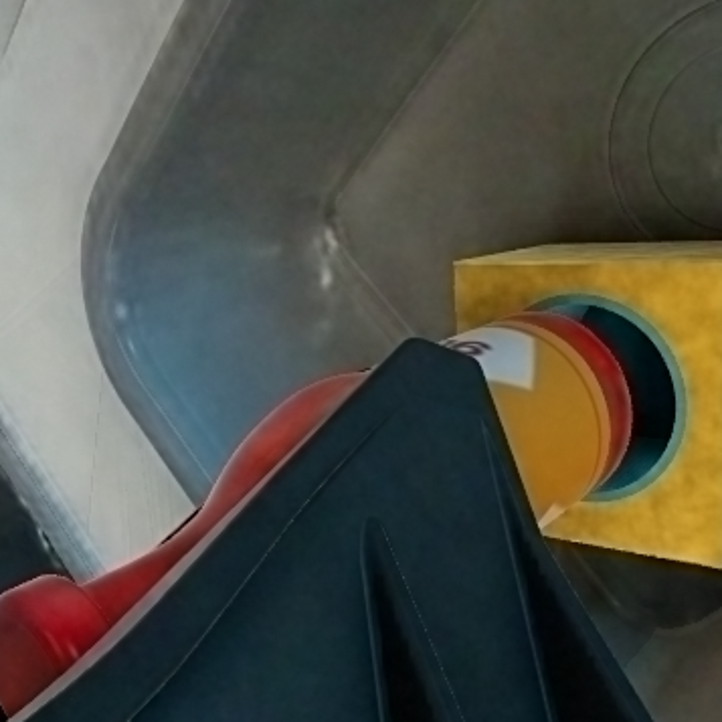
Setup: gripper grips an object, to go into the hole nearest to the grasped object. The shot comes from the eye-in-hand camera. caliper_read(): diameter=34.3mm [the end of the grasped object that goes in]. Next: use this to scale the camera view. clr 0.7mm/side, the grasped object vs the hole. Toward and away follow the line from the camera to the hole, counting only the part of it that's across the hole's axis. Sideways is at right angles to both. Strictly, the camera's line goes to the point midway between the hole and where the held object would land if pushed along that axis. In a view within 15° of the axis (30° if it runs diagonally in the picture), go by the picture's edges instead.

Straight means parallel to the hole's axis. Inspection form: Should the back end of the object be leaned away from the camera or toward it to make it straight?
The back end should be leaned 4.7° toward the camera.
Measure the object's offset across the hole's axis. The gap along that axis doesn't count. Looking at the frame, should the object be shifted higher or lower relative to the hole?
Lower
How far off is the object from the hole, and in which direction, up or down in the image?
2 mm up
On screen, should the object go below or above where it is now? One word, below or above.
below
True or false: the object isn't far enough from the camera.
False
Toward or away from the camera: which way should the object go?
Toward the camera
